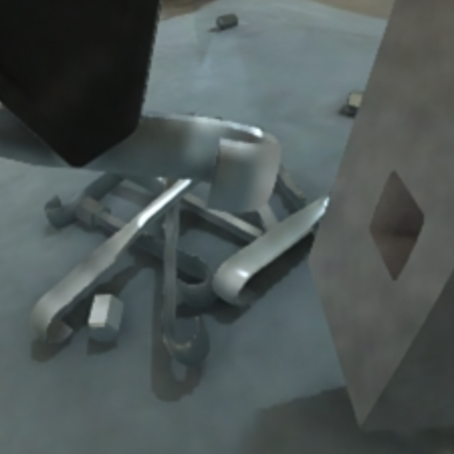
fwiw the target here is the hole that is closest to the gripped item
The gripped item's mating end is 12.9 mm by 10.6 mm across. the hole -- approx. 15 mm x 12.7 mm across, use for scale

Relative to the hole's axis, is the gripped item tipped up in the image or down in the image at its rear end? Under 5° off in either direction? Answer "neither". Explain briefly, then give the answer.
Leading end at [274, 173]
30 mm back along its center line: [73, 146]
If it were straight, that would be at [73, 156]
The difference has a component of 9.9 px up in the image
At about 6.94 px/mm, that's 9.9 / 6.94 = 1.4 mm
Its rear end leans asin(1.4 / 30) = 3° that way, so its leading end points down in the image
Final answer: neither
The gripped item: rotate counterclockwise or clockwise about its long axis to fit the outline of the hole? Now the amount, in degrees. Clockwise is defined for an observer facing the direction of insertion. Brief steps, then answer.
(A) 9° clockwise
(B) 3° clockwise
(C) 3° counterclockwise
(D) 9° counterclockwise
Across its leading end, its midline runs from [266, 204] to [283, 140]
Matched to the hole, that would run from [265, 201] to [284, 142]
So it's rolled about 9° counterclockwise
Final answer: A
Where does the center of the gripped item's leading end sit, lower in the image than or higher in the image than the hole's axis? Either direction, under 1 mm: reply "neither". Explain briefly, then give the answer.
Leading end at [274, 173], hole at [394, 224]
Gap along the axis ≈ 19.1 mm
Pushed straight in, it lands at [387, 188]
Its miss has a component of 34.5 px up in the image
Scale that way ≈ 6.2 px/mm
Offset = 34.5 / 6.2 = 5.6 mm
Final answer: higher
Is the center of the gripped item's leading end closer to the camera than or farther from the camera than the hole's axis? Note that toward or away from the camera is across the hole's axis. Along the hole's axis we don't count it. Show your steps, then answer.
Leading end at [274, 173], hole at [394, 224]
Gap along the axis ≈ 19.1 mm
Pushed straight in, it lands at [387, 188]
Its miss has a component of 11.0 px farther from the camera
Scale that way ≈ 2.86 px/mm
Offset = 11.0 / 2.86 = 3.8 mm
Final answer: farther
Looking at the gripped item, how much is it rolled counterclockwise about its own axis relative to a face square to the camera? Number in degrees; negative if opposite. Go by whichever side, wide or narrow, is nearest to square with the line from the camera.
-18
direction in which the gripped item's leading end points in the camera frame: [0.94, 0.09, 0.32]
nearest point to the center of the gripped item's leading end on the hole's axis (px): [276, 211]
